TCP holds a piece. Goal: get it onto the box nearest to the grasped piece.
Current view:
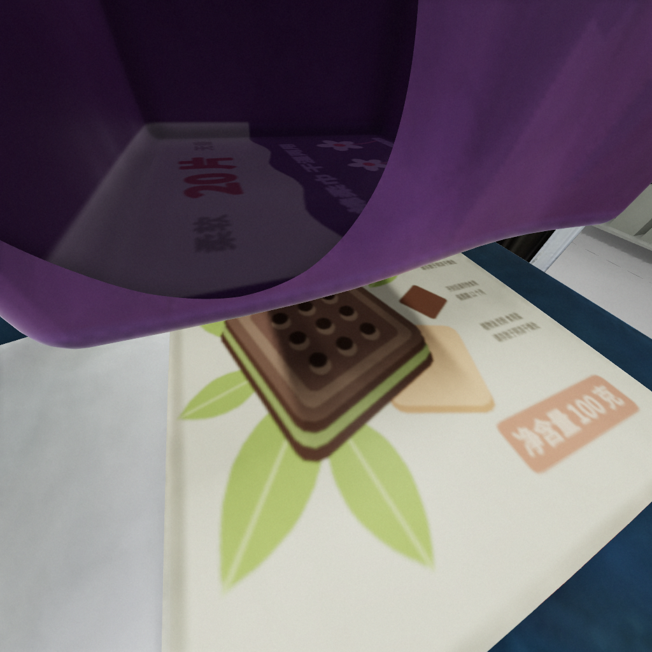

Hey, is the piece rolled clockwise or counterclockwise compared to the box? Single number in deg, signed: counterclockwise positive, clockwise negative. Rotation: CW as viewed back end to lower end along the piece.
0

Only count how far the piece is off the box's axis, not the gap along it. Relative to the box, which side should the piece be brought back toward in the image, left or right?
Right

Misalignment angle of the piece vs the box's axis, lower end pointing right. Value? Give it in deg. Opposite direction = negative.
+2

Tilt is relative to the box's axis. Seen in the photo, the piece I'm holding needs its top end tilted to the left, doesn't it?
No

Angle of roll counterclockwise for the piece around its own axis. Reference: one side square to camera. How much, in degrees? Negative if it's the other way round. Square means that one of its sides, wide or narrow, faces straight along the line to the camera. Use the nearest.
+21

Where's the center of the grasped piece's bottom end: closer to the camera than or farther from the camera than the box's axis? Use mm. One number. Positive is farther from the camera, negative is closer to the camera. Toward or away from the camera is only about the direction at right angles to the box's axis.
-11.4

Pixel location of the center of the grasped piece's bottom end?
[322, 173]

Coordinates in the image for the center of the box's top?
[342, 269]

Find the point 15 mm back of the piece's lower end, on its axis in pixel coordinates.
[325, 63]

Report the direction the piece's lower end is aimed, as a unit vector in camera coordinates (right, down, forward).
[-0.05, 0.68, 0.73]

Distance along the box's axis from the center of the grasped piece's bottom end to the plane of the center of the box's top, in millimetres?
29.6 mm

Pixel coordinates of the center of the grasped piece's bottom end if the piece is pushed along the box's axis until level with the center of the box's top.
[316, 288]

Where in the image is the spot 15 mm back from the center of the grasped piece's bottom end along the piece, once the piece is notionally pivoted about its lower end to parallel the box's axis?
[328, 63]
